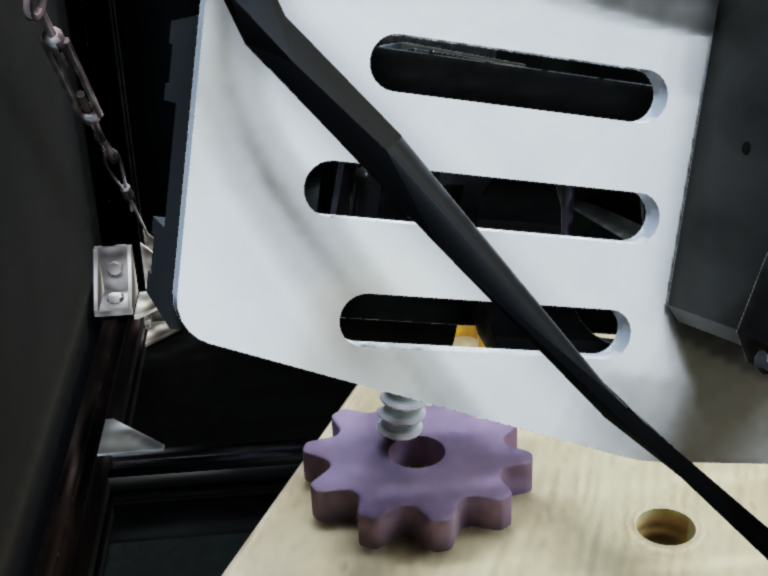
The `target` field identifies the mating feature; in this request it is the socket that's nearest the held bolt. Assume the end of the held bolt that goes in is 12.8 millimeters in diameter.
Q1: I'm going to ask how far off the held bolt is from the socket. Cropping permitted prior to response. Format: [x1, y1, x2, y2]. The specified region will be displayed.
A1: [330, 360, 500, 530]
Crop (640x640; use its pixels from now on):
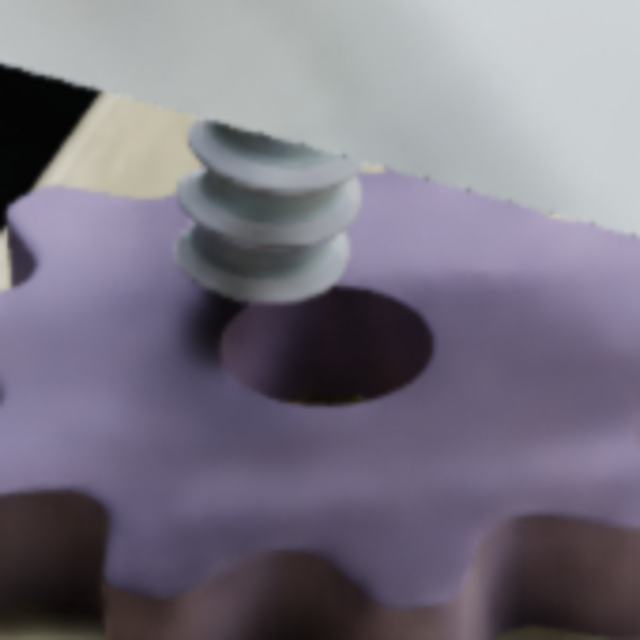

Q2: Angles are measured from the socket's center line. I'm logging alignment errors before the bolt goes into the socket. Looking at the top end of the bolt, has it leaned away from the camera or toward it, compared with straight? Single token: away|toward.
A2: away

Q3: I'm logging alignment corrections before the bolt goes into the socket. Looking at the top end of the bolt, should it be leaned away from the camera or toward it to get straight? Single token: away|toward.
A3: toward

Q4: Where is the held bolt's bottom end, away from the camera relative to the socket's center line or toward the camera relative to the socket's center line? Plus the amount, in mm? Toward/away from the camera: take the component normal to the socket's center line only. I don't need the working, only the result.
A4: Away, 3 mm

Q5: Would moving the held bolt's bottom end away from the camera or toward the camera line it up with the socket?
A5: Toward

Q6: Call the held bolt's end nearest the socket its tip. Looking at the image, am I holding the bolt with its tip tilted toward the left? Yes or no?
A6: Yes

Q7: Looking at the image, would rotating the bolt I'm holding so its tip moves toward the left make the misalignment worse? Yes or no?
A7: Yes
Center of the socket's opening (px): (326,343)
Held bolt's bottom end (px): (257,267)
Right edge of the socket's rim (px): (433,340)
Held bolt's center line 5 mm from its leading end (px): (271,199)
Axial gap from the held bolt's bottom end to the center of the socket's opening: 4 mm
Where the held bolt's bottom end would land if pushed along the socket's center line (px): (258,317)
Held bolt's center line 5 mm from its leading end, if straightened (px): (255,200)
